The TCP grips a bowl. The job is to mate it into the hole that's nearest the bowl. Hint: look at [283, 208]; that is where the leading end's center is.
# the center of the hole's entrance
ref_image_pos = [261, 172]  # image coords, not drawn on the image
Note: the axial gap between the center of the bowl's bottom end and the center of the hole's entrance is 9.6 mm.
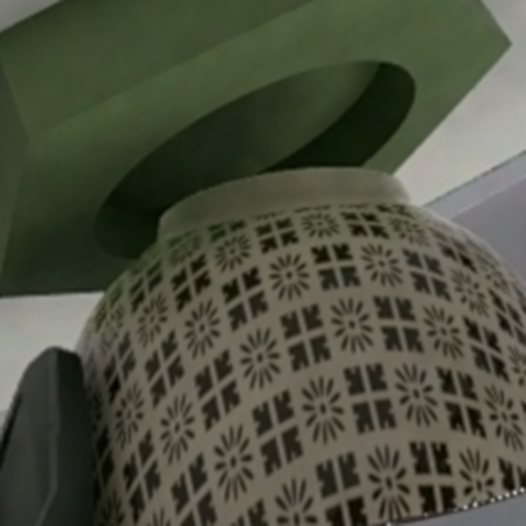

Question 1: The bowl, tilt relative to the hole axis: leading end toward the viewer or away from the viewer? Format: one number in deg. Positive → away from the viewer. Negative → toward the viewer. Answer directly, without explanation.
-1

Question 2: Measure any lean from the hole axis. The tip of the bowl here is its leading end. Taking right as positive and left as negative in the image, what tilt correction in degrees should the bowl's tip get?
-18°

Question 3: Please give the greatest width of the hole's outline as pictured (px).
356 px

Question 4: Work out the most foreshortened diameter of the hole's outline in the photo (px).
127 px

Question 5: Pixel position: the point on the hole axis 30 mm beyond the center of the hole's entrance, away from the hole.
[323, 292]

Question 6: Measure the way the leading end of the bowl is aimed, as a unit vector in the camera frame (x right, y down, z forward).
[-0.12, -0.94, 0.33]

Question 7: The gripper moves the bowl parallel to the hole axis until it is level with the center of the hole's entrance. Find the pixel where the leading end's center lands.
[263, 170]

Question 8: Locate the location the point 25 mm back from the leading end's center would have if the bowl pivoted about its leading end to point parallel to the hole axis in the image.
[336, 310]

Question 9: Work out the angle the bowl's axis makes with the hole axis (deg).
18°
